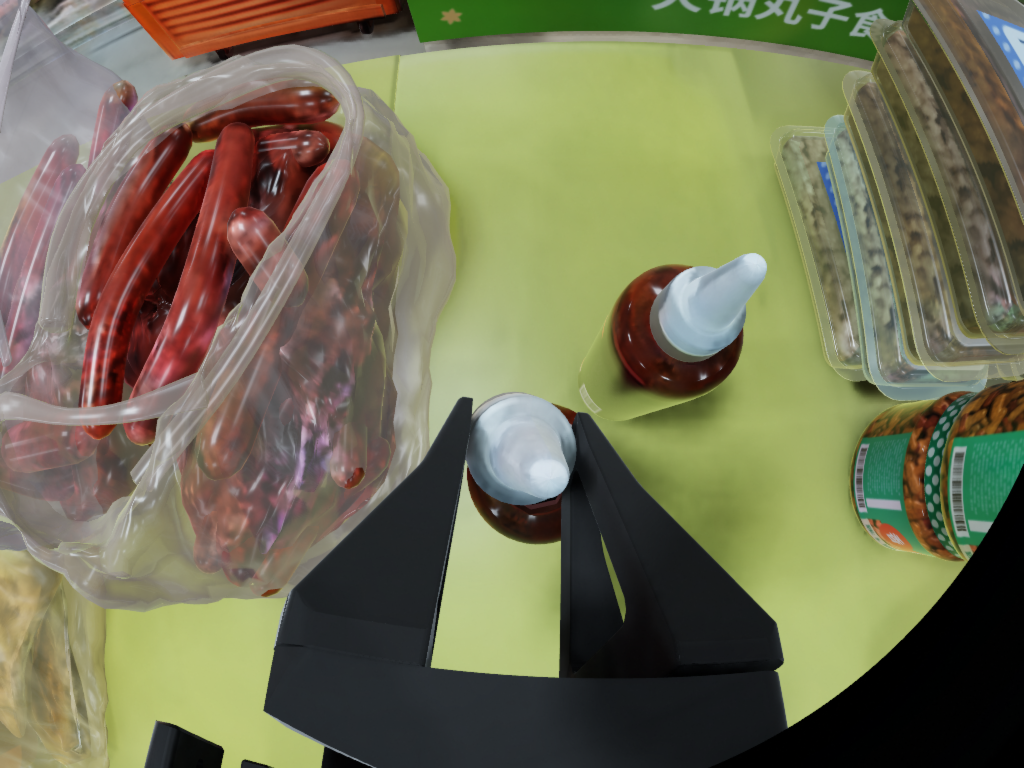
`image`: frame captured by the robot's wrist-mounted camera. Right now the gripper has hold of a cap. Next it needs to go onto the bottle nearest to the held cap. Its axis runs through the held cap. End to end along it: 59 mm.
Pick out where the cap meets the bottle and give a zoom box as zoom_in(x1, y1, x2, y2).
zoom_in(410, 320, 650, 560)
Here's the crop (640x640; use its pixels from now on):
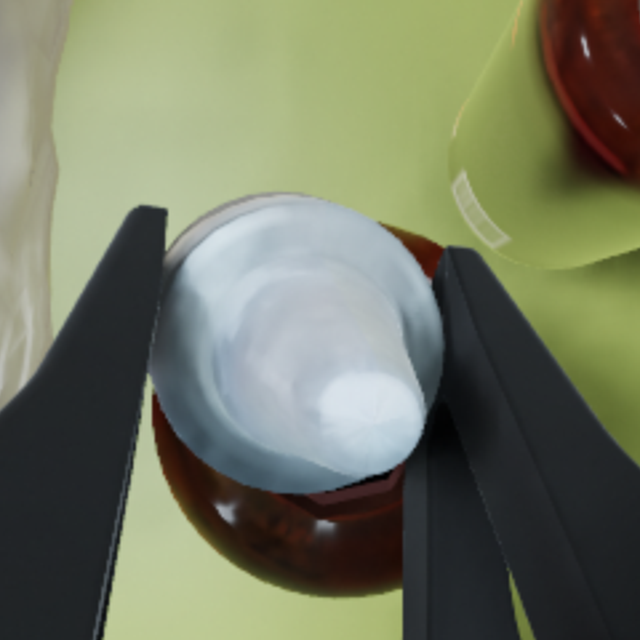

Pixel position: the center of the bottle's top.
(338, 415)

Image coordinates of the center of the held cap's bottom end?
(276, 326)

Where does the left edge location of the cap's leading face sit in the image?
(141, 329)

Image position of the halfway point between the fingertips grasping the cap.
(295, 269)

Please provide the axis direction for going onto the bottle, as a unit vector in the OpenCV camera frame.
[0.06, 0.15, 0.99]

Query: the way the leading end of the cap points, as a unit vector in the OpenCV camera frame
[-0.10, 0.00, 0.99]

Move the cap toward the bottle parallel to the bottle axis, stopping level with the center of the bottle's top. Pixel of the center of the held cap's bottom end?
(280, 329)

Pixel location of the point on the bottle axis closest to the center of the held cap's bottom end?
(337, 416)

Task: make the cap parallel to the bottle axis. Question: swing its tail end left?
yes

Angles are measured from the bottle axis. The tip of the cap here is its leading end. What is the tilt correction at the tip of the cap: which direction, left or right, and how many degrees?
Right, 9°

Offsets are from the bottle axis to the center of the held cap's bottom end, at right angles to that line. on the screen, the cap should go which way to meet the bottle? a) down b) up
a

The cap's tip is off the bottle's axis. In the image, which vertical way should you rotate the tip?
Down

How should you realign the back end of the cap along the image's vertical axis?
Tilt it up
